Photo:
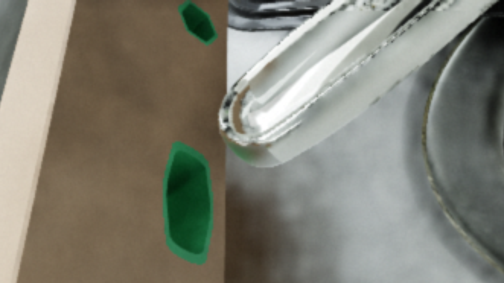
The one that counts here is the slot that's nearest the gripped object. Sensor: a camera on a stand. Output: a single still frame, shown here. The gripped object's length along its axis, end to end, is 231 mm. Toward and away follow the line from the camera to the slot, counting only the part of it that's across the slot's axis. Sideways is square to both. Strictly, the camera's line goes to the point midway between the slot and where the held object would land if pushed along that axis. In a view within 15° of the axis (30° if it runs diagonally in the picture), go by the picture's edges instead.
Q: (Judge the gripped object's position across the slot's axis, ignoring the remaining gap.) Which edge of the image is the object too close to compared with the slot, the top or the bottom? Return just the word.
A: top
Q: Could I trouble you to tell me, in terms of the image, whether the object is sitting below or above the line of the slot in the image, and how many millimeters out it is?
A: Above, 4.4 mm
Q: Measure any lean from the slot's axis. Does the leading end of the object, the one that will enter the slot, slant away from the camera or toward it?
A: toward
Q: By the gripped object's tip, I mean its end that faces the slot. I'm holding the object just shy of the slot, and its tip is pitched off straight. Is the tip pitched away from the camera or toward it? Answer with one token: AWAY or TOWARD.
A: TOWARD
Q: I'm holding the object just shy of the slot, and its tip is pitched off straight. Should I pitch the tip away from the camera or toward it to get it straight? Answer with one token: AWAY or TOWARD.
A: AWAY
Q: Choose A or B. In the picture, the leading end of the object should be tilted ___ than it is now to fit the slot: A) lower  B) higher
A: B
